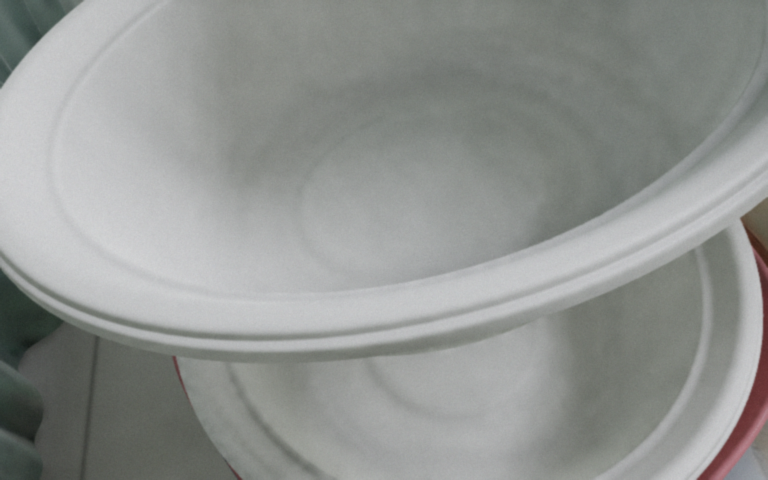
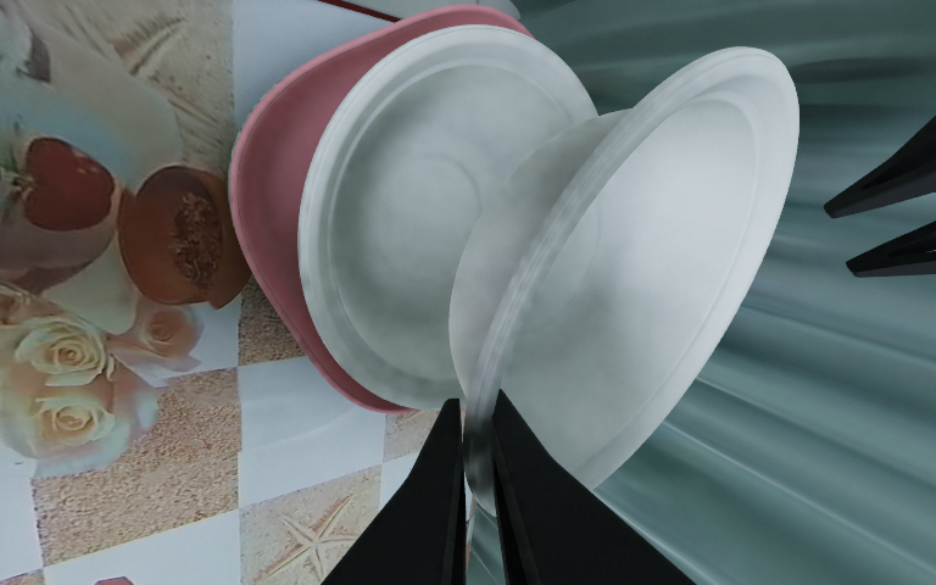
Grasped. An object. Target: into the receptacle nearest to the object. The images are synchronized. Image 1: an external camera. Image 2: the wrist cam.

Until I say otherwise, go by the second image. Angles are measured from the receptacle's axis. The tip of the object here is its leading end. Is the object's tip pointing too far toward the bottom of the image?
No
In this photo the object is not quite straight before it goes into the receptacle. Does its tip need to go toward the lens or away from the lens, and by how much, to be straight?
Away from the lens, 9°
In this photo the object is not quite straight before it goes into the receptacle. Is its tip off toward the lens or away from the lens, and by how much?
Toward the lens, 9°
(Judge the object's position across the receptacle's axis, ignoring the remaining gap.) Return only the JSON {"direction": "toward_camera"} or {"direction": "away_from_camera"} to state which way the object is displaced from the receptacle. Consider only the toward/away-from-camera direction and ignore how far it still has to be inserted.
{"direction": "away_from_camera"}
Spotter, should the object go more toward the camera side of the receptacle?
Yes
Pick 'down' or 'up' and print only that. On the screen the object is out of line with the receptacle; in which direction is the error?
down
